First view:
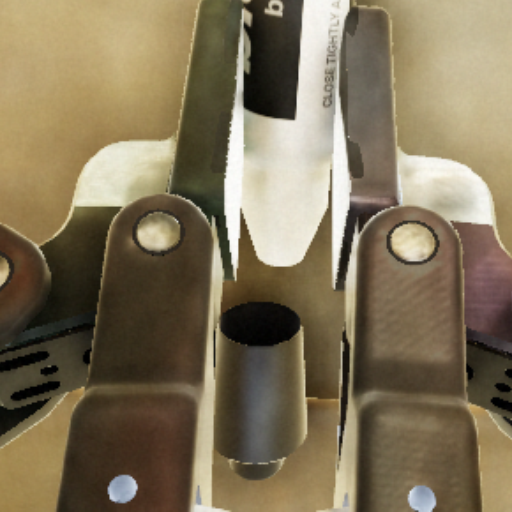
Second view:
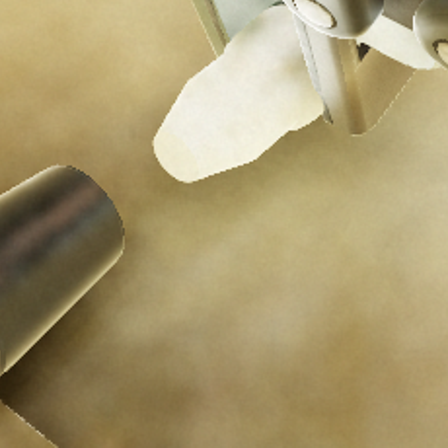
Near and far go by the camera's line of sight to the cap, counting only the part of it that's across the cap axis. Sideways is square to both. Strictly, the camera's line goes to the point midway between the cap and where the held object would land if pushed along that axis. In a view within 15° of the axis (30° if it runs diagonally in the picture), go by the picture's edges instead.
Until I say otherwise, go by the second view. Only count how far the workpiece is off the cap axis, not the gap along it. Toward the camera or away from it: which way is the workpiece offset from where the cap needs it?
Toward

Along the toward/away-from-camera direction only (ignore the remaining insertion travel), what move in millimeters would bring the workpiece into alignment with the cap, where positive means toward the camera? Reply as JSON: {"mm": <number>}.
{"mm": -3.4}

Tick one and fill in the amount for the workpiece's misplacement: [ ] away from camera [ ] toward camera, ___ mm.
Toward camera, 3.4 mm

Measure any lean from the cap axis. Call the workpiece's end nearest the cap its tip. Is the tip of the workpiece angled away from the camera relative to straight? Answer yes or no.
yes

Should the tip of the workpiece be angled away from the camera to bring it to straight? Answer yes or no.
no

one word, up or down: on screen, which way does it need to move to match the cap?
up

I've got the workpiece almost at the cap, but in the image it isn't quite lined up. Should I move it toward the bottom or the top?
top
